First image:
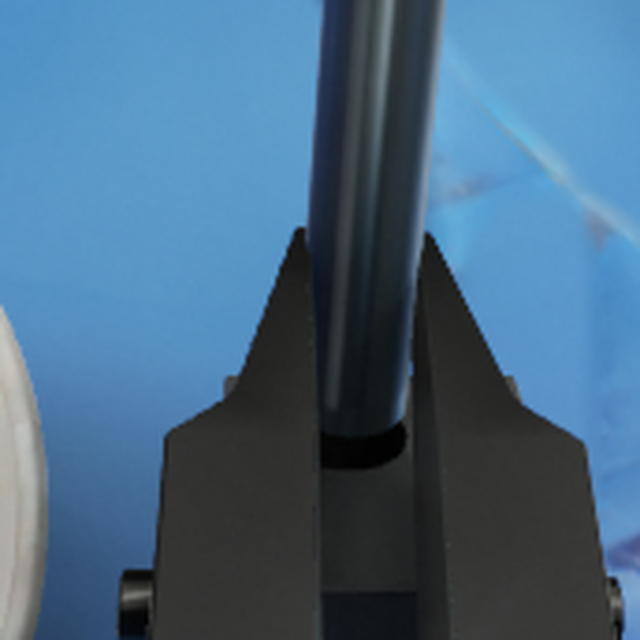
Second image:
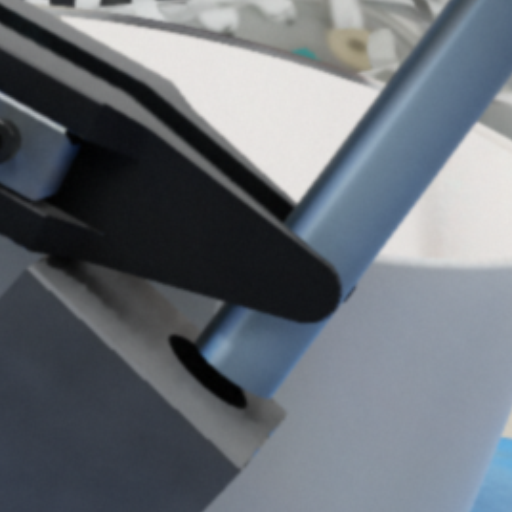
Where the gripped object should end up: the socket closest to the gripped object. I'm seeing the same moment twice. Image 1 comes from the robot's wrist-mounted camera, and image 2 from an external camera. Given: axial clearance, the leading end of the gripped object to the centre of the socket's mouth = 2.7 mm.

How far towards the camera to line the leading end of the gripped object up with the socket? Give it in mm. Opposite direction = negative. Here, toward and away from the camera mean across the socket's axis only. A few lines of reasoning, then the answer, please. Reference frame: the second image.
The second image: leading end at x=233, y=368, socket at x=208, y=371
The first image: leading end at x=350, y=399, socket at x=345, y=433
Let g be the gap along the axis, d the offset away from the second image's camera, and s the offset to the right in the second image
s ≈ 2.1 mm
In the second image it looks 2.4 mm out along the axis: 0.97 g + 0.26 d = 2.4
In the first image it looks 0.3 mm across the axis (right is positive): -0.99 d - 0.14 s = 0.3
Solving: g = 2.6 mm, d = -0.6 mm
Answer: -0.6

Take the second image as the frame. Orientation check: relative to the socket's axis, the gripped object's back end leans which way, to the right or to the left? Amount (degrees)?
6° left
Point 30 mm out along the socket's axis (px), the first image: x=366, y=168
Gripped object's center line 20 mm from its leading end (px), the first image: x=364, y=237
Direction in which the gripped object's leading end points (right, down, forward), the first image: [-0.08, 0.90, 0.42]
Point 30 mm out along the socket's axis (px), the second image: x=371, y=196
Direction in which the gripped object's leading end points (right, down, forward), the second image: [-0.57, 0.78, 0.25]
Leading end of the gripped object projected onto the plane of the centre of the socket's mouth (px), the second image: x=219, y=384
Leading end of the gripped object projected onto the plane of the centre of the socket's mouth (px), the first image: x=348, y=421
